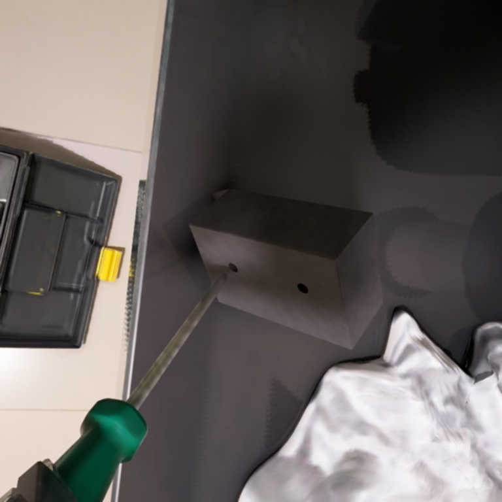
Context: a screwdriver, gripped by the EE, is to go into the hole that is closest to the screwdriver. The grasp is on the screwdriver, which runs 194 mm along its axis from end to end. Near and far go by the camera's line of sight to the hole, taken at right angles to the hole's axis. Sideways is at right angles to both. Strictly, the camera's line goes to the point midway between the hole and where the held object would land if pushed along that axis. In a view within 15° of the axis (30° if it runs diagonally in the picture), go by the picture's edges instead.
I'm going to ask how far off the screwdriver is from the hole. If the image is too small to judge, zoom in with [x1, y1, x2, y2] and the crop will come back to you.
[170, 230, 270, 330]
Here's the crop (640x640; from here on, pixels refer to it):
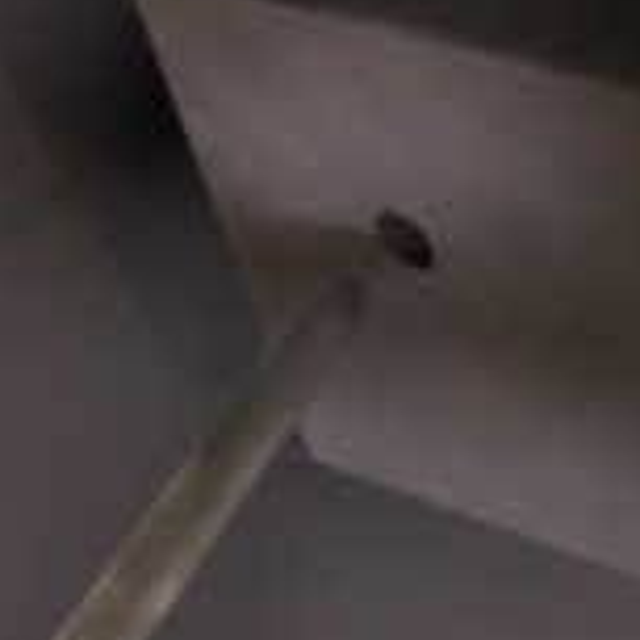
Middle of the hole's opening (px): (404,240)
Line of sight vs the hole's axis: 59°
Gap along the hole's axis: 6.8 mm
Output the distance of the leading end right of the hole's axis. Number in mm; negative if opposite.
-0.2
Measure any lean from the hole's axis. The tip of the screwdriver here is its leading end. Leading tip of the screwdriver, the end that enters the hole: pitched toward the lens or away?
Away
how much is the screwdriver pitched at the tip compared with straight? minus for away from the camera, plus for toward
-28°
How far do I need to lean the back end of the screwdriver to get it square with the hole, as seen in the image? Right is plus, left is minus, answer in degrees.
-5°
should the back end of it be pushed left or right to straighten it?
left
